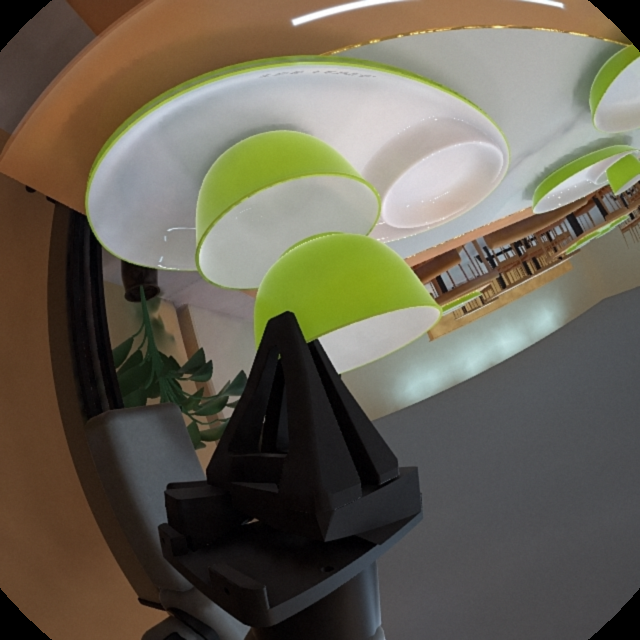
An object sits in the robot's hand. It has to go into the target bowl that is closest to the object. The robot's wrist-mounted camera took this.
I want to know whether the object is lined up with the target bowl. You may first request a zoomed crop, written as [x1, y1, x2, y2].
[170, 100, 490, 420]
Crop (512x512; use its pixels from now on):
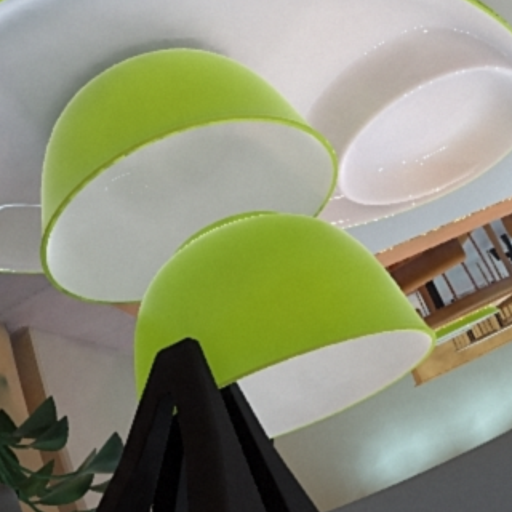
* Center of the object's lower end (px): (236, 259)
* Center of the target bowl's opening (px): (196, 229)
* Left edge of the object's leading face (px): (169, 285)
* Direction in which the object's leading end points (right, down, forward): [-0.32, -0.88, 0.34]
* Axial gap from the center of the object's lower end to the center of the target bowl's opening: 5.3 mm
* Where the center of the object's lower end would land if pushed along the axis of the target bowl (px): (232, 248)
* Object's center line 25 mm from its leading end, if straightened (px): (259, 312)

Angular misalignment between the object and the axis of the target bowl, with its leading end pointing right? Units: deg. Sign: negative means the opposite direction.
2

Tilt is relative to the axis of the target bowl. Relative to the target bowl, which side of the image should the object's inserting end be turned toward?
Left

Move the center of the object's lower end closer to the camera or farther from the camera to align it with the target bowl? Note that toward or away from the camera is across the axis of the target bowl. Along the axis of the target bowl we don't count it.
Closer

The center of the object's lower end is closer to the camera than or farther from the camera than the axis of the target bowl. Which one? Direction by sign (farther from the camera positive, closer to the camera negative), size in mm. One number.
27.8

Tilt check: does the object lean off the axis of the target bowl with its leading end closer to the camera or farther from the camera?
Farther

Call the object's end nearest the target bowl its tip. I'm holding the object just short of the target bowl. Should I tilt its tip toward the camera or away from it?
Toward the camera.
